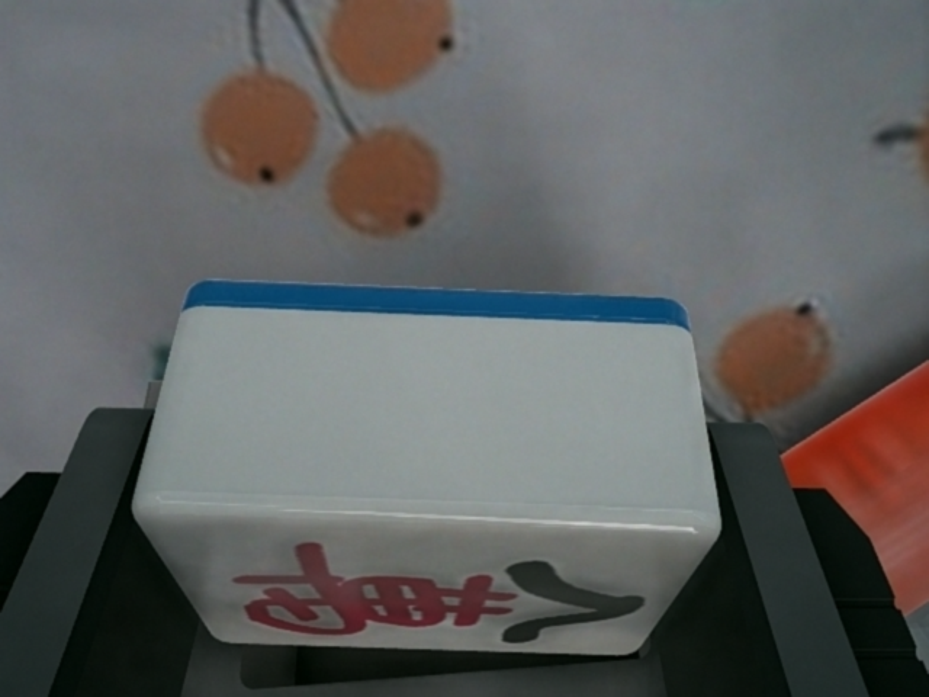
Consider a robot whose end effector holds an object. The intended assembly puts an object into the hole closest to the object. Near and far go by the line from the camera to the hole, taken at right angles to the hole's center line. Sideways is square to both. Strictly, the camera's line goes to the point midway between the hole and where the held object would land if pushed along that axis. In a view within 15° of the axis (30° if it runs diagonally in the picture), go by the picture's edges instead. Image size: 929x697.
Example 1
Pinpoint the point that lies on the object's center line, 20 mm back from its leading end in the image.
(432, 464)

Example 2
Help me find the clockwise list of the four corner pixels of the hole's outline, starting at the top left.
(259, 497), (621, 461), (653, 657), (238, 690)

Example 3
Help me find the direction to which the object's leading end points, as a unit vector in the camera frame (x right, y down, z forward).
[-0.04, 0.57, 0.82]

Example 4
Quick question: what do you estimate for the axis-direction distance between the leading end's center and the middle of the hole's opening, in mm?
6

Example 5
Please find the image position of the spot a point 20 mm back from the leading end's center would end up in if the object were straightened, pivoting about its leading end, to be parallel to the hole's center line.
(393, 462)

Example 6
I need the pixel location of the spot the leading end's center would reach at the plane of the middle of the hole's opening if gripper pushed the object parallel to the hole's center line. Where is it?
(440, 572)

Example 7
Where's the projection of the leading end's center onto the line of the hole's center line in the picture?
(429, 548)

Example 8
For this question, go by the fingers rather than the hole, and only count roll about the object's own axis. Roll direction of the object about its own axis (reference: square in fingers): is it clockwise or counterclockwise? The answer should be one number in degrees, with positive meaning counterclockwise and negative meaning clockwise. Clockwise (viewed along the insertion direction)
-1.0

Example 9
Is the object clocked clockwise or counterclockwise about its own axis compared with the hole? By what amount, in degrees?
3.4° clockwise

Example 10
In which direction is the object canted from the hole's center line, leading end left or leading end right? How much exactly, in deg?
8.8° left

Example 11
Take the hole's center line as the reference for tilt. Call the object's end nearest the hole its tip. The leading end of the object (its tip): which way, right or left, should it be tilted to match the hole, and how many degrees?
Right, 8.8°

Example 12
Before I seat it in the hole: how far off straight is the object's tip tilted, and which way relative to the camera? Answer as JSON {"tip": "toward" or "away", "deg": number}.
{"tip": "away", "deg": 4.9}

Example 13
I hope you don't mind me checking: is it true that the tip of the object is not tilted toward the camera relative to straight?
Yes

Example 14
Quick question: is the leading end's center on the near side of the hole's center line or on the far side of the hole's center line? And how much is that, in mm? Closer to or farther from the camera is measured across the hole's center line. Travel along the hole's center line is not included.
0 mm
